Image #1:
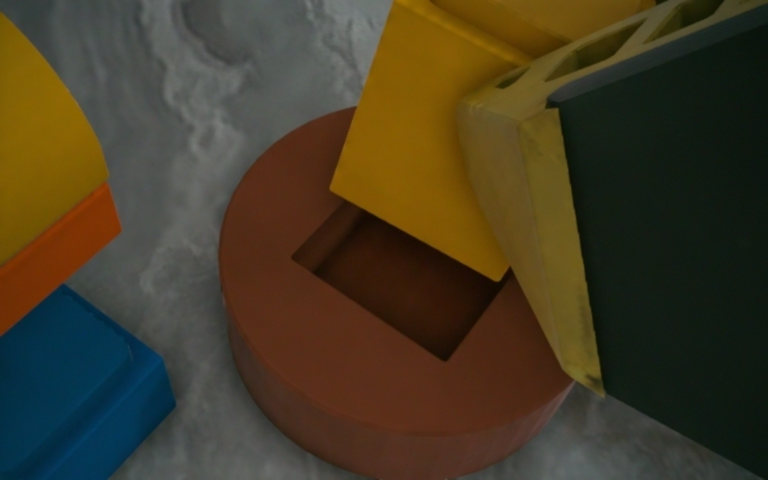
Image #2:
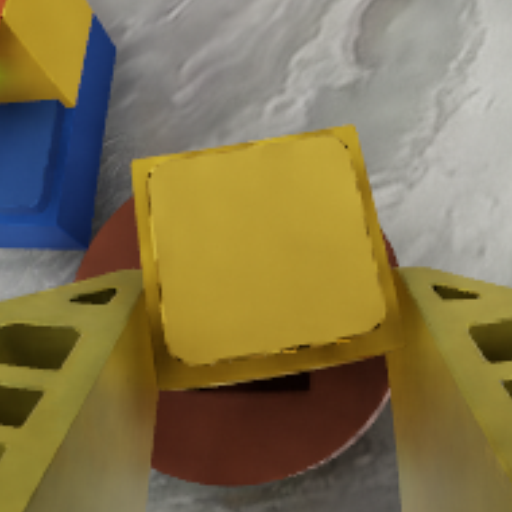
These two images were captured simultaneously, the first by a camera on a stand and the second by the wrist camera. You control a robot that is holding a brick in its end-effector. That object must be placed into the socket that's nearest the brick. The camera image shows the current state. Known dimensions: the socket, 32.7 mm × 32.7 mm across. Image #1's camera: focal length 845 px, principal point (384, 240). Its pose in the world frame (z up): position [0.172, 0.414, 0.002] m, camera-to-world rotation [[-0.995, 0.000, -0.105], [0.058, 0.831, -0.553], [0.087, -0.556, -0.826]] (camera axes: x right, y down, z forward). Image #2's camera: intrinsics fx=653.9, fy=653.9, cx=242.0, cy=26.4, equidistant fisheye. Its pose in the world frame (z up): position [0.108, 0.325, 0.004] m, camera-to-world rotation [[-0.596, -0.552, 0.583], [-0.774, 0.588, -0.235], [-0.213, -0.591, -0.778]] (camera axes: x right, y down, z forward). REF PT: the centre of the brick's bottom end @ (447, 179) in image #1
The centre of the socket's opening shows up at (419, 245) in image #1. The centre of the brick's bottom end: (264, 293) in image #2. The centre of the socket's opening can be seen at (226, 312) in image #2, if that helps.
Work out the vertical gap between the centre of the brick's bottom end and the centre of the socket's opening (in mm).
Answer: 9
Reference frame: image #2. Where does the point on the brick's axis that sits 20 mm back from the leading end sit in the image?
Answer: (263, 276)
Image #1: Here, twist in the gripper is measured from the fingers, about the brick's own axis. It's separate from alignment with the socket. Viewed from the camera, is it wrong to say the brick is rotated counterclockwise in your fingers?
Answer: No
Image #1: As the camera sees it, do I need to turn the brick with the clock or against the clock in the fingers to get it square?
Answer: with
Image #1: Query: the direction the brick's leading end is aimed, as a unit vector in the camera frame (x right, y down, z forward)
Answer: [-0.27, 0.61, 0.75]
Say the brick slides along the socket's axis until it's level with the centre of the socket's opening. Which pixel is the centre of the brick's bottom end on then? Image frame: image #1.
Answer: (440, 208)
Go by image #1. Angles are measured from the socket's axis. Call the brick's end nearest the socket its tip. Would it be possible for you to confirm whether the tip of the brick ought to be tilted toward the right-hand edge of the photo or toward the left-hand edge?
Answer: It ought to be tilted toward the right-hand edge.
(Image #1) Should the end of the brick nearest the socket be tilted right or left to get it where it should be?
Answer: right
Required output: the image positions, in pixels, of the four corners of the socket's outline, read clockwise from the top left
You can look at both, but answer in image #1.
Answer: (396, 146), (542, 234), (445, 363), (289, 257)
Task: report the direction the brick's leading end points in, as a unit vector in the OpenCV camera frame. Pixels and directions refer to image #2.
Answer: [0.04, 0.52, 0.85]
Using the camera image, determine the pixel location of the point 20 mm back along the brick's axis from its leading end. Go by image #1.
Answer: (488, 95)
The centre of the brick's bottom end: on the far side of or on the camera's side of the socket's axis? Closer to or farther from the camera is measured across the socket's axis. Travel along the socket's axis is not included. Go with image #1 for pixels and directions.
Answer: Far side
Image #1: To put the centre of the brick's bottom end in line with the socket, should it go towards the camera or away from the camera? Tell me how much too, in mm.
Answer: 9 mm towards
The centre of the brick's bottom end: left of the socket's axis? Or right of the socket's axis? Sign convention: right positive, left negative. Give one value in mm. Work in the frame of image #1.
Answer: 2
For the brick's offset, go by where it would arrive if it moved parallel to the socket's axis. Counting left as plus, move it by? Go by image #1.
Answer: 2 mm
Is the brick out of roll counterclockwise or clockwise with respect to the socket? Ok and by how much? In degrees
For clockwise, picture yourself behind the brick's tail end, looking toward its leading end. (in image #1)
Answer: 10° counterclockwise
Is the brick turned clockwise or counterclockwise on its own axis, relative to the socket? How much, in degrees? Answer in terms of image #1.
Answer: 10° counterclockwise
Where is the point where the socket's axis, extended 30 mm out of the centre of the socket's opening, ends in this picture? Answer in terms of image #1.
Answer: (443, 134)
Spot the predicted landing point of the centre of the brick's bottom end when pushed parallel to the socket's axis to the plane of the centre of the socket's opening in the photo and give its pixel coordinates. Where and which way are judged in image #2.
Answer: (272, 303)
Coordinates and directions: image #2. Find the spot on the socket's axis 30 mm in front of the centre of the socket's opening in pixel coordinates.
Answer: (181, 273)
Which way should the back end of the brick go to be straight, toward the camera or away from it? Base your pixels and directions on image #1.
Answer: Toward the camera, by 7°.
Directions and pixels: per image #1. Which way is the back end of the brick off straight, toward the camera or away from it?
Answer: Away from the camera, by 7°.
